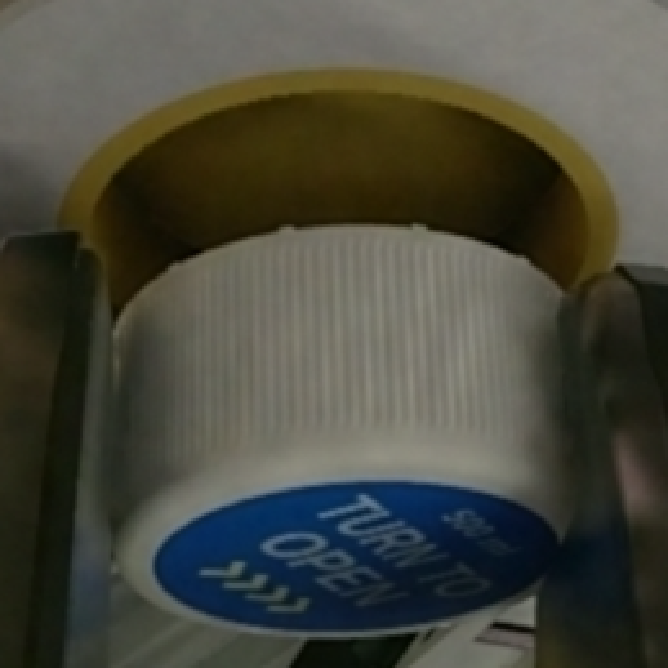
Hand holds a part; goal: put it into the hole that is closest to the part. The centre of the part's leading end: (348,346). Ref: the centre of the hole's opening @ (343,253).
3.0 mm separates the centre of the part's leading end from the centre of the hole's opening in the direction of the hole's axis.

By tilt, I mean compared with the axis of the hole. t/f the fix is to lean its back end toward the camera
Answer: true
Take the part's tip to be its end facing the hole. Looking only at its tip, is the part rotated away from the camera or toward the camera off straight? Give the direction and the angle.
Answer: Toward the camera, 3°
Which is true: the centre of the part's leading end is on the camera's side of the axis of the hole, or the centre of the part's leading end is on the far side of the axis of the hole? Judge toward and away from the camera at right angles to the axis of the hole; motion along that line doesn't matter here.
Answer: Far side
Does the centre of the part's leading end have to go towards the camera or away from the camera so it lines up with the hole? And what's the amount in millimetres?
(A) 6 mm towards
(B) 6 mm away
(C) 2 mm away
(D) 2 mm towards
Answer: A
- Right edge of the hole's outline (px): (588,246)
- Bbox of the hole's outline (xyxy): [88, 91, 589, 380]
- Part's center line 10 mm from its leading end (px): (354,485)
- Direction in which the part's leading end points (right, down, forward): [-0.09, -0.89, 0.45]
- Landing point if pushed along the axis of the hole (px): (347,308)
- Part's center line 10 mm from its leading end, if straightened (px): (353,481)
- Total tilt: 3°
